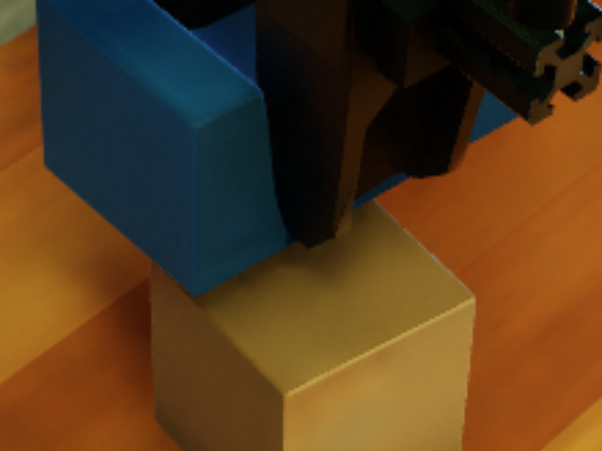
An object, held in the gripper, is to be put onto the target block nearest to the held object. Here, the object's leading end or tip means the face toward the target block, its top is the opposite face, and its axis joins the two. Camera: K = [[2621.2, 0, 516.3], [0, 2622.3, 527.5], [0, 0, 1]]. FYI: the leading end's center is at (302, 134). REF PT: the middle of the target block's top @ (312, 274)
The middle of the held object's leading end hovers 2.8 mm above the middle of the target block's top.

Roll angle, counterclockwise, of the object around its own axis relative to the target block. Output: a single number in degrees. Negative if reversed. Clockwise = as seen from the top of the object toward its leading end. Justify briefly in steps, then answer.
Across its leading end, its midline runs from (116, 234) to (473, 43)
Matched to the target block, that would run from (103, 222) to (486, 54)
So it's rolled about 5° counterclockwise
=> 5
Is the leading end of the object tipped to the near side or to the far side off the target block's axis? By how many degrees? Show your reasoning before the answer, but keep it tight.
Leading end at (302, 134)
10 mm back along its center line: (306, 73)
If it were straight, that would be at (304, 73)
The difference has a component of 0.3 px to the far side
At about 5.27 px/mm, that's 0.3 / 5.27 = 0.1 mm
Its top leans asin(0.1 / 10) = 1° that way, so its leading end points to the near side
=> 1 deg to the near side
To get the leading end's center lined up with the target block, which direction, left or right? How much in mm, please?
1.8 mm right
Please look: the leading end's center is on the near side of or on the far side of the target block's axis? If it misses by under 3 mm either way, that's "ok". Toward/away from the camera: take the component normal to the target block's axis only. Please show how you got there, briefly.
Leading end at (302, 134), target block at (312, 274)
Gap along the axis ≈ 2.8 mm
Pushed straight on, it lands at (302, 151)
Its miss has a component of 123.2 px to the far side
Scale that way ≈ 5.5 px/mm
Offset = 123.2 / 5.5 = 22.4 mm
=> far side
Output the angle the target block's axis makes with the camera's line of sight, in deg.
45
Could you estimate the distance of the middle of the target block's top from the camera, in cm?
32.4 cm
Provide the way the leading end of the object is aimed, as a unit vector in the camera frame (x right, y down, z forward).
[-0.10, 0.65, 0.76]
